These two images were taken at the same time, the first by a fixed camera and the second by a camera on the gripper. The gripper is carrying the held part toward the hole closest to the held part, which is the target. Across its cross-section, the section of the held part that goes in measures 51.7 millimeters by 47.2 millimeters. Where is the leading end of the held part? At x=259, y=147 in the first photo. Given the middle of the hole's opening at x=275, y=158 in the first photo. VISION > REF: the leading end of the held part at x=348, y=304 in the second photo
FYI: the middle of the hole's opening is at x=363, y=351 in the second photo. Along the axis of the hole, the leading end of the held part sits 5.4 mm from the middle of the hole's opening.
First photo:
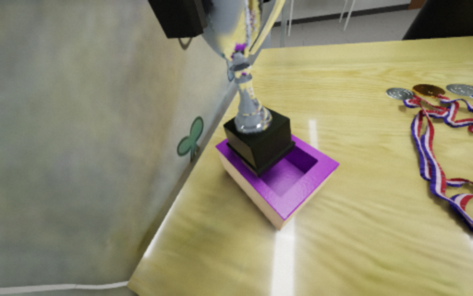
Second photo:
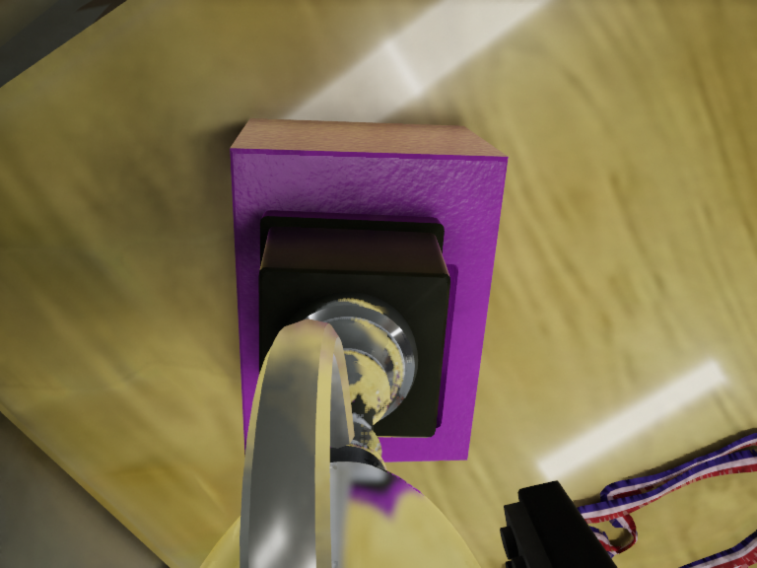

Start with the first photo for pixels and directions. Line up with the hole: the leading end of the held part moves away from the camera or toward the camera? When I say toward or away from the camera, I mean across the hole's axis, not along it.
toward
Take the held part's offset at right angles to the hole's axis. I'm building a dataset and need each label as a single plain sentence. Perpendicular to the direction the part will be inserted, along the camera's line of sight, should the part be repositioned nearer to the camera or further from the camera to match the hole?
It should be repositioned nearer to the camera.
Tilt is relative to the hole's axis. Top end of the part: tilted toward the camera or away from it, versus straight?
Away
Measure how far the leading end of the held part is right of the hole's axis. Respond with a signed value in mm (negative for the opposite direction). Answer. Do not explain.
-16.9
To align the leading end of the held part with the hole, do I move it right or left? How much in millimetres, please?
right, 16.9 mm
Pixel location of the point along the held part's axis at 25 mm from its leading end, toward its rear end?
x=255, y=130
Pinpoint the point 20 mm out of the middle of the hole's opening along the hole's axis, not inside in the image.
x=277, y=146
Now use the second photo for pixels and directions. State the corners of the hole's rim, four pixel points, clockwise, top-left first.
x=272, y=262, x=459, y=264, x=441, y=428, x=276, y=431
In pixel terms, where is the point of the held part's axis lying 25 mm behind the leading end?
x=351, y=340
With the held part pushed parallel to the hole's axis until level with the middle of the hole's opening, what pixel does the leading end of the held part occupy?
x=347, y=296
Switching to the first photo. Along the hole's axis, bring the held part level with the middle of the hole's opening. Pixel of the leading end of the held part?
x=259, y=151
